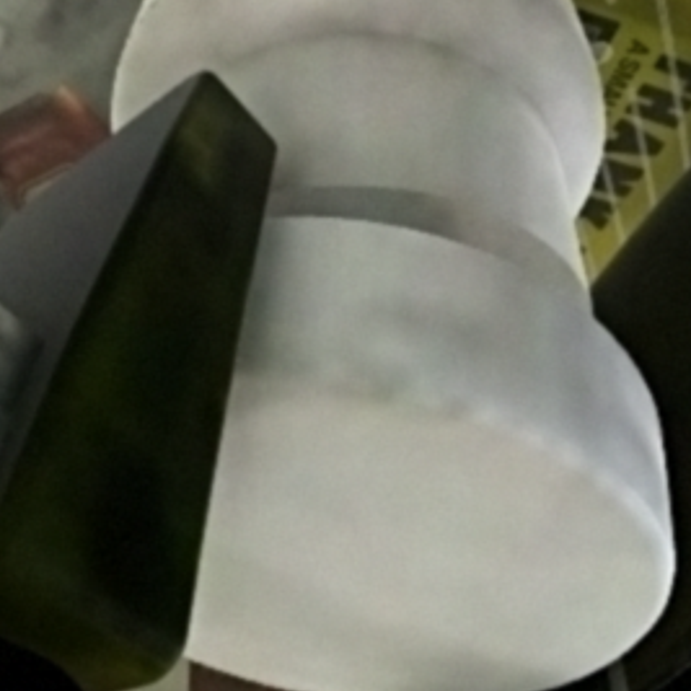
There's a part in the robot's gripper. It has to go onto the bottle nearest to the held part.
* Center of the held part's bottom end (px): (347, 462)
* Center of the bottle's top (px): (354, 354)
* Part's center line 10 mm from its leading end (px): (323, 578)
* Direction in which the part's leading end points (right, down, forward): [0.20, -0.69, 0.70]
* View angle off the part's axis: 55 degrees
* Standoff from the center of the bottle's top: 11.0 mm
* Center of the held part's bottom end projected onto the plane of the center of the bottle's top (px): (352, 342)
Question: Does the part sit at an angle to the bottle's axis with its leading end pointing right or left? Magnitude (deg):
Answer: 8 degrees right
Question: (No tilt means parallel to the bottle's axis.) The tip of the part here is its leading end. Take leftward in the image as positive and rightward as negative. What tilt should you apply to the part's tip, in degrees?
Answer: 8°
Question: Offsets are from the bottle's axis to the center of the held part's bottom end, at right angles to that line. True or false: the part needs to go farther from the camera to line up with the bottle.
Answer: True
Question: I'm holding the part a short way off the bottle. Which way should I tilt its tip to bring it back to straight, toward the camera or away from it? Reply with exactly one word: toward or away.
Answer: toward
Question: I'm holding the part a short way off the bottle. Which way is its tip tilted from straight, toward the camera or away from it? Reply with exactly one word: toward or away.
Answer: away
